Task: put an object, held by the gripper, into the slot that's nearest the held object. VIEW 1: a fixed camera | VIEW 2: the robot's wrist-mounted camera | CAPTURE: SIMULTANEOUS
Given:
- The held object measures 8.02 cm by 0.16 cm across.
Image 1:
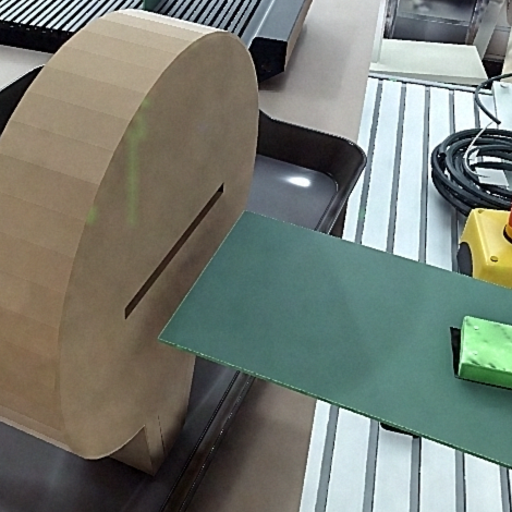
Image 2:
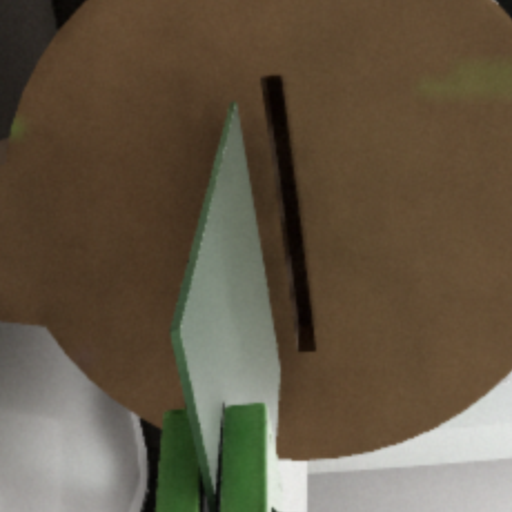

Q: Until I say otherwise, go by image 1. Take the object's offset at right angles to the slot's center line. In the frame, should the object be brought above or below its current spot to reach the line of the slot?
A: Above

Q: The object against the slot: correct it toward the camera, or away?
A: toward the camera

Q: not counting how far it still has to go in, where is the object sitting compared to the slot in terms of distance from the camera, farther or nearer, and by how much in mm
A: farther, 6.5 mm
